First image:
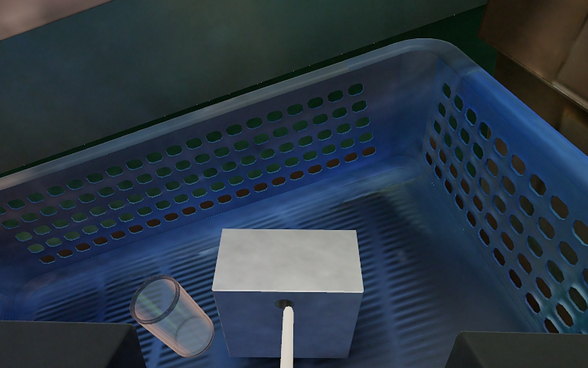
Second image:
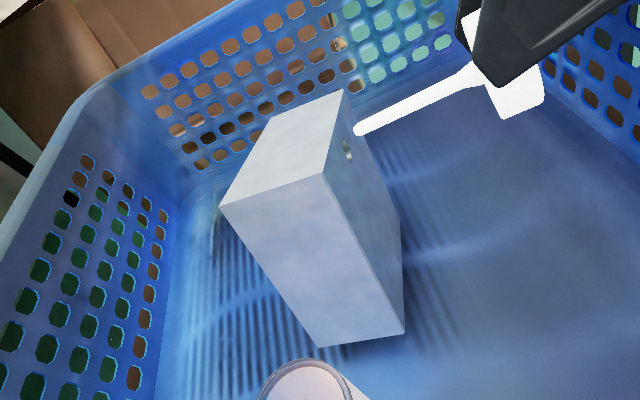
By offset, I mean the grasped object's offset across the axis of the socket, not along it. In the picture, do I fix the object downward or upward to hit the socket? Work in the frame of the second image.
Fix it downward in the picture.
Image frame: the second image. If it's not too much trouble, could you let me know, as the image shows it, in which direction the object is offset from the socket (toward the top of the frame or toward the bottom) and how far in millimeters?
Toward the top of the frame, 5.6 mm
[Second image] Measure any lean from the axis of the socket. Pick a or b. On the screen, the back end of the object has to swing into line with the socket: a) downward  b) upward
a
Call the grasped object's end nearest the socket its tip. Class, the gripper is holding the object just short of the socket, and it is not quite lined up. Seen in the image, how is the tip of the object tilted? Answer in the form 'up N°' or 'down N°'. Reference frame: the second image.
down 5.7°
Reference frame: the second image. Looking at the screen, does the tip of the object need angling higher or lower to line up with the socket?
Higher
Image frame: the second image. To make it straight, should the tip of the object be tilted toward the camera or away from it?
The tip should be tilted 3.0° toward the camera.
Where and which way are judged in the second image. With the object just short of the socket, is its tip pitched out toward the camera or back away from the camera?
Back away from the camera
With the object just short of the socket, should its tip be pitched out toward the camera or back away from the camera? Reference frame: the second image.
Out toward the camera
